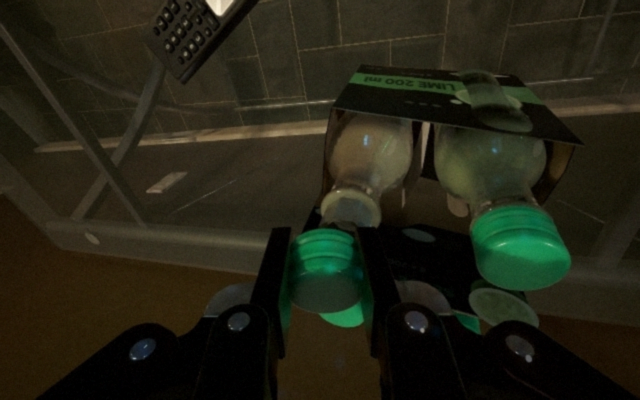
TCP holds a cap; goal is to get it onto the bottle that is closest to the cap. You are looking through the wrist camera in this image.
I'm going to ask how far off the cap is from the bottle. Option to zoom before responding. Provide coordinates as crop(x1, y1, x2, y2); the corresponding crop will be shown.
crop(250, 140, 410, 300)
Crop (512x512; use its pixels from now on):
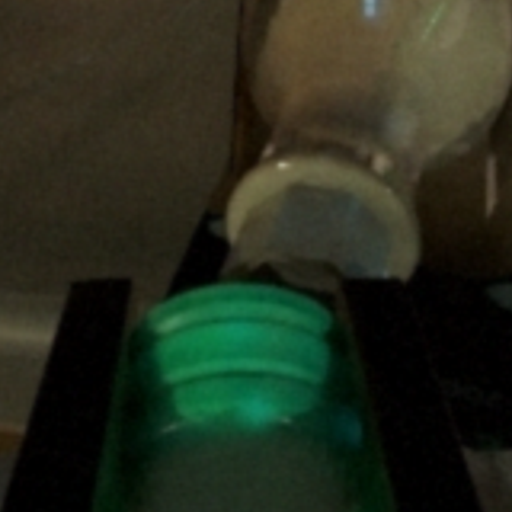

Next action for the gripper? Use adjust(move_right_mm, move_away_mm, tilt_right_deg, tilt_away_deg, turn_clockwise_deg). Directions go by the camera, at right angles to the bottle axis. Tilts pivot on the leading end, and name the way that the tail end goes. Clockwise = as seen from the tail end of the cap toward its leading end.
adjust(4.5, 1.5, -16, 2, 0)

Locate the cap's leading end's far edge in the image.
(217, 428)

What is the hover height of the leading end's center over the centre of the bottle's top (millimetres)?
11 mm

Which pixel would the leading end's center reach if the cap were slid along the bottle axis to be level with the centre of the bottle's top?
(262, 294)

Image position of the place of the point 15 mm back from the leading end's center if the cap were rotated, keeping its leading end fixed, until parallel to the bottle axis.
(198, 471)

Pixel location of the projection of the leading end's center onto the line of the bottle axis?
(273, 382)

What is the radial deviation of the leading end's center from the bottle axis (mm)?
5 mm
